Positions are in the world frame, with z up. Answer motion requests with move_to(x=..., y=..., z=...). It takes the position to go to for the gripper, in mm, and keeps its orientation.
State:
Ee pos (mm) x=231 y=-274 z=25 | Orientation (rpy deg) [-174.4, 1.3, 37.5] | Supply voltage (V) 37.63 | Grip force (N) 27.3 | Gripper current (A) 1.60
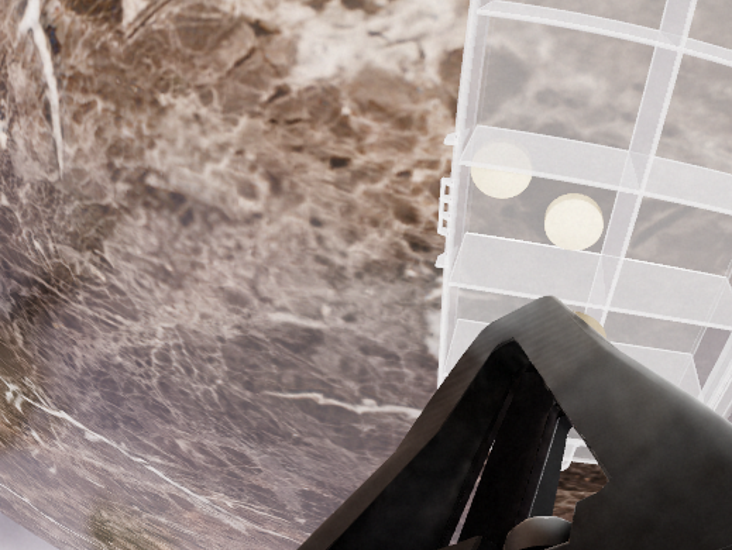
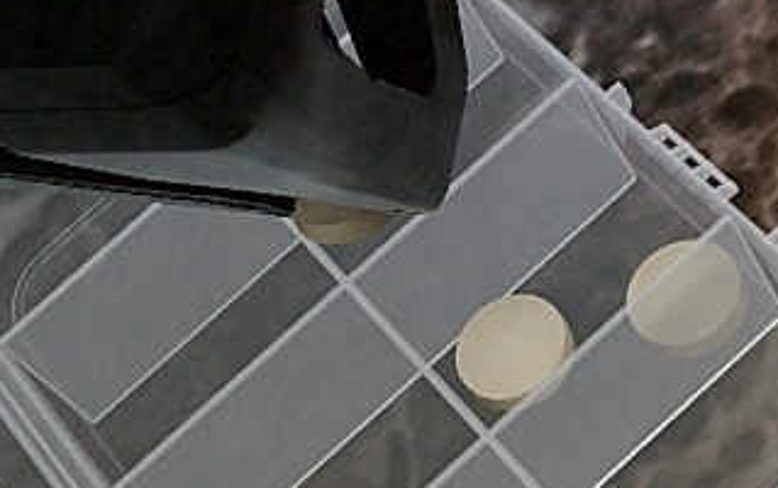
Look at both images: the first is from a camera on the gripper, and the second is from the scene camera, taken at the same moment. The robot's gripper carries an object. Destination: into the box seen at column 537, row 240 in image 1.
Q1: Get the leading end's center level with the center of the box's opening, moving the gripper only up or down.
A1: move_to(x=231, y=-274, z=21)
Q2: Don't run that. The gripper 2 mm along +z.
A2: move_to(x=231, y=-274, z=27)
